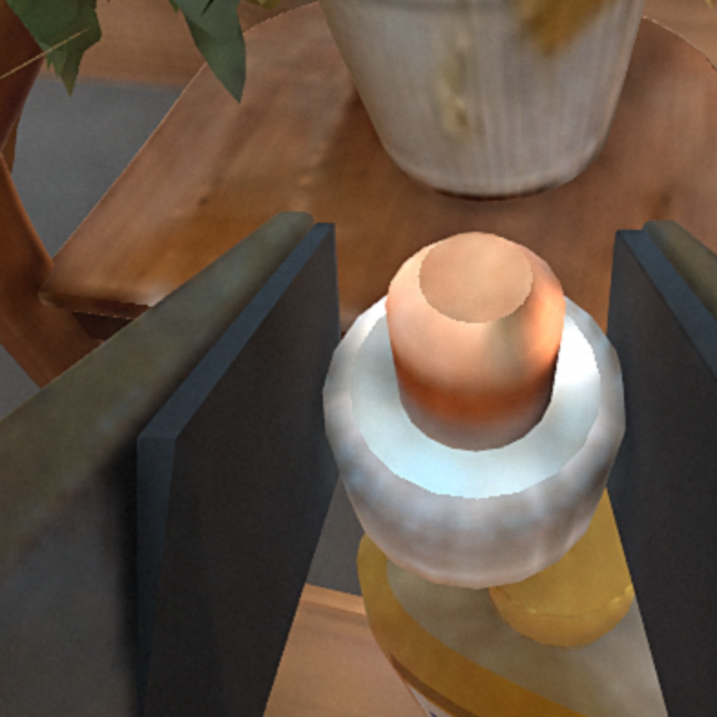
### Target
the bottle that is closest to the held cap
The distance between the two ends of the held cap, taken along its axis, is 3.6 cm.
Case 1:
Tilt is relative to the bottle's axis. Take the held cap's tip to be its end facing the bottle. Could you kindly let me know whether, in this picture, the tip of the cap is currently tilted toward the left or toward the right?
The tip is tilted toward the left.
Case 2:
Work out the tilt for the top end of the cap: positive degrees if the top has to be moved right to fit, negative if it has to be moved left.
-5°
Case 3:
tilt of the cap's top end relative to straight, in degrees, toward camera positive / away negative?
+5°
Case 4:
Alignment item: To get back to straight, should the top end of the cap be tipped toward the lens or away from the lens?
The top end should be tipped 5° away from the lens.
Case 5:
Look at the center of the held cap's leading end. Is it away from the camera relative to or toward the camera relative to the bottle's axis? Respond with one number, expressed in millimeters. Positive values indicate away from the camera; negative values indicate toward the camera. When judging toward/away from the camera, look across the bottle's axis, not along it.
-2.3
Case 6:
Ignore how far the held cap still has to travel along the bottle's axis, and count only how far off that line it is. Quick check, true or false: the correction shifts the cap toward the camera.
False
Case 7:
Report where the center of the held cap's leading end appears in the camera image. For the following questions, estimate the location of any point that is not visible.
(475, 460)
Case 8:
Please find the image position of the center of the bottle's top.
(561, 533)
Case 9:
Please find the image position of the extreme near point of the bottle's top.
(571, 615)
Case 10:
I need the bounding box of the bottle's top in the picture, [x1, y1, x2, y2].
[479, 460, 645, 614]
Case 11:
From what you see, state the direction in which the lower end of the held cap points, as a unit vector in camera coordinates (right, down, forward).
[-0.03, 0.50, 0.86]
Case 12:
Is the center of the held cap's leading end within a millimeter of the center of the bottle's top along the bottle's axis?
no
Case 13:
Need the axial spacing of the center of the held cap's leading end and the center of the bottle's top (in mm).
28.7 mm
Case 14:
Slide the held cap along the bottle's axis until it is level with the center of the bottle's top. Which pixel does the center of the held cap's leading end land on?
(492, 553)
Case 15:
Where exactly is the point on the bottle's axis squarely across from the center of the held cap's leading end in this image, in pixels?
(561, 436)
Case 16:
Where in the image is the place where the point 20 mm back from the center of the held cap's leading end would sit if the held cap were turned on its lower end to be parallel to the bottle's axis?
(458, 363)
